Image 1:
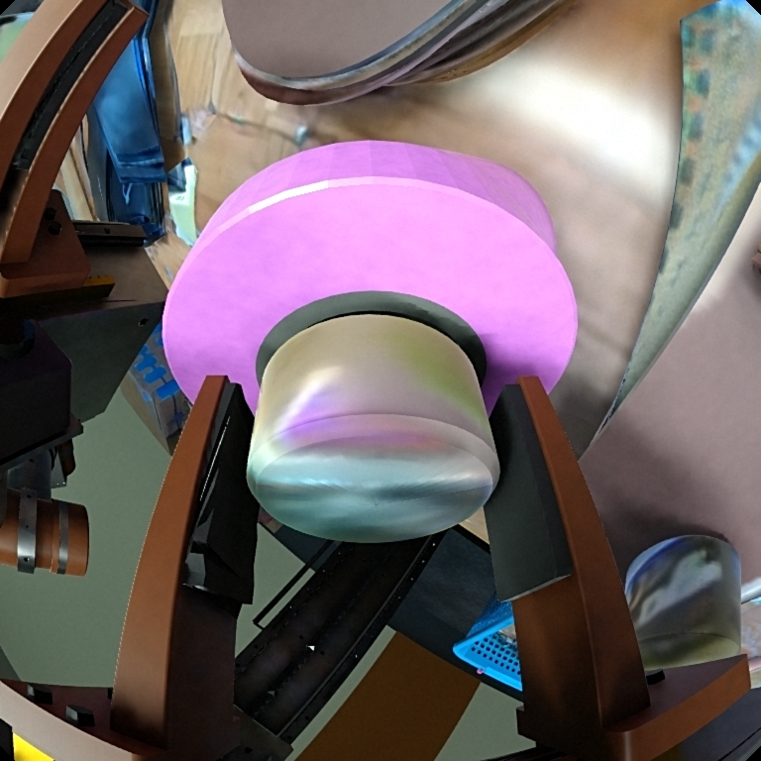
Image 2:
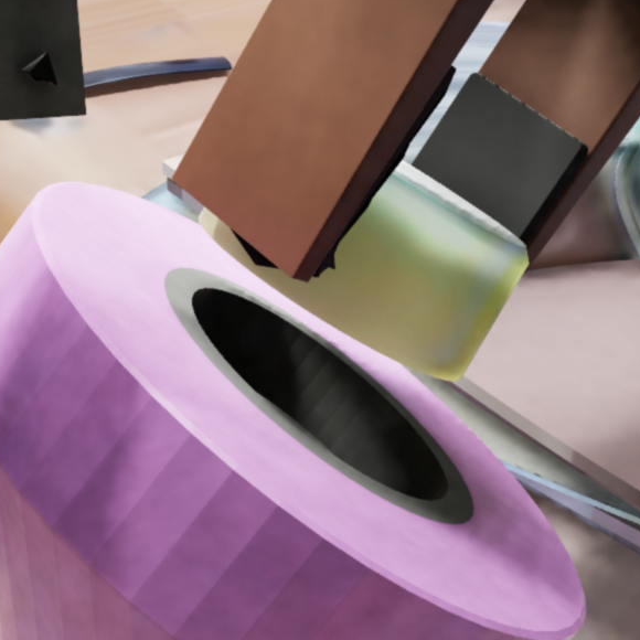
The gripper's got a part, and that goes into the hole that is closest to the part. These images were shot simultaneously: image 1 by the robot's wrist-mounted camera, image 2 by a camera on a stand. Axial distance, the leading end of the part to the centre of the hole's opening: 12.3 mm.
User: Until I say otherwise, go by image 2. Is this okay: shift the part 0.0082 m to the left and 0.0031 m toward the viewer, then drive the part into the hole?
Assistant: No. That move goes the wrong way. Swing the part's rear end 6° to the right and 3° toward the viewer, pivoting on its leading end. Move the part 0.0082 m to the right and 0.0031 m toward the viewer. Then guide it straight in.
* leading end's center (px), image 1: [370, 407]
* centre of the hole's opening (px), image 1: [372, 384]
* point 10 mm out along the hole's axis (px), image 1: [373, 418]
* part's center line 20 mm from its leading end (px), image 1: [373, 491]
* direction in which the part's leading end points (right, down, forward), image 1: [-0.04, -0.72, 0.69]
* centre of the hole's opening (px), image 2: [321, 390]
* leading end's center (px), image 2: [330, 295]
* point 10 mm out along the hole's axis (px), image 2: [360, 342]
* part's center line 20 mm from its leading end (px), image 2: [397, 187]
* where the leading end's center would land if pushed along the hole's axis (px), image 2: [284, 354]
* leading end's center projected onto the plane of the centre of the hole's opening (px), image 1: [368, 363]
